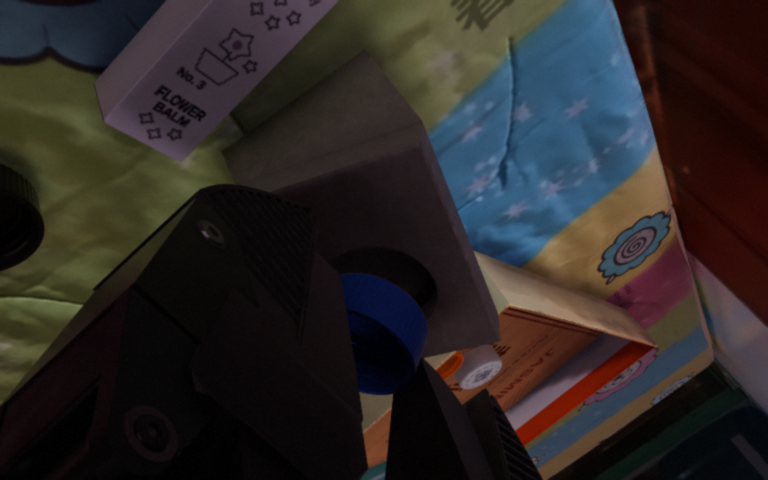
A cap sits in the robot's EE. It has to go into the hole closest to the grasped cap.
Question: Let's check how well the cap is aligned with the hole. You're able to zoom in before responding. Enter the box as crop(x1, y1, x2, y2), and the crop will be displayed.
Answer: crop(230, 190, 480, 440)
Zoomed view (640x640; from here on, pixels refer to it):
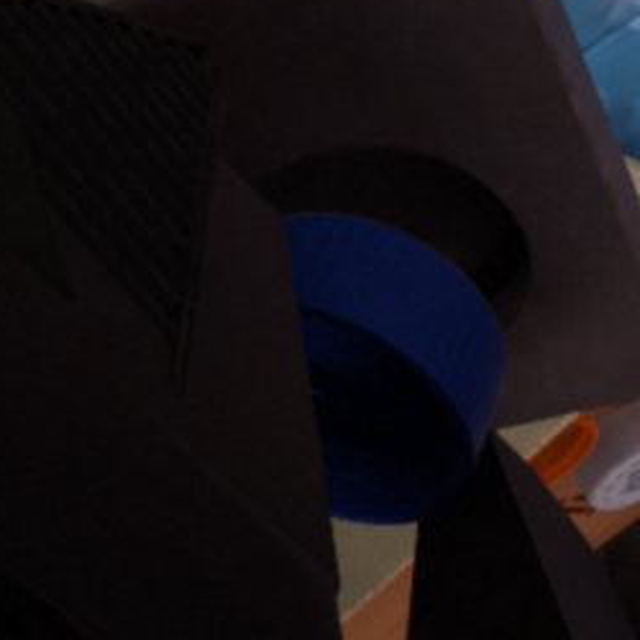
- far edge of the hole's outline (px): [362, 375]
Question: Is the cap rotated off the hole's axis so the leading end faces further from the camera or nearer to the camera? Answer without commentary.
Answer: nearer
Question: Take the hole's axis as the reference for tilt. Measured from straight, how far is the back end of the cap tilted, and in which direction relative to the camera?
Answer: 7°, away from the camera
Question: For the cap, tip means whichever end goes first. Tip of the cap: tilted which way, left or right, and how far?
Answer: 14° to the right
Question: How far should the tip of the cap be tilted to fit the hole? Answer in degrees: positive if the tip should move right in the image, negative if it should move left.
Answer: -14°
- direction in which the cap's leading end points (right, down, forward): [0.34, -0.61, 0.71]
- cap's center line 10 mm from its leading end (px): [333, 388]
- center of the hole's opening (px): [378, 267]
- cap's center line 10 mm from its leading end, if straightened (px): [358, 386]
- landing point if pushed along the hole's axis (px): [377, 253]
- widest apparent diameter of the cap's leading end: 297 px
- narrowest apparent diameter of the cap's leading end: 185 px
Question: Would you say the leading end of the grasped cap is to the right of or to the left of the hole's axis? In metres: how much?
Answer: 0.000 m
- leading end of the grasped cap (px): [368, 317]
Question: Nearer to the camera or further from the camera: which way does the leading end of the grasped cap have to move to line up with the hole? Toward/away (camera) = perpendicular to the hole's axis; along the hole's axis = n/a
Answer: further
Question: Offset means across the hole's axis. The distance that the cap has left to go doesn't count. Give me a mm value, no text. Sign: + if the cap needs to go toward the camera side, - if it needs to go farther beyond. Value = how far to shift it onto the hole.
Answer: -2
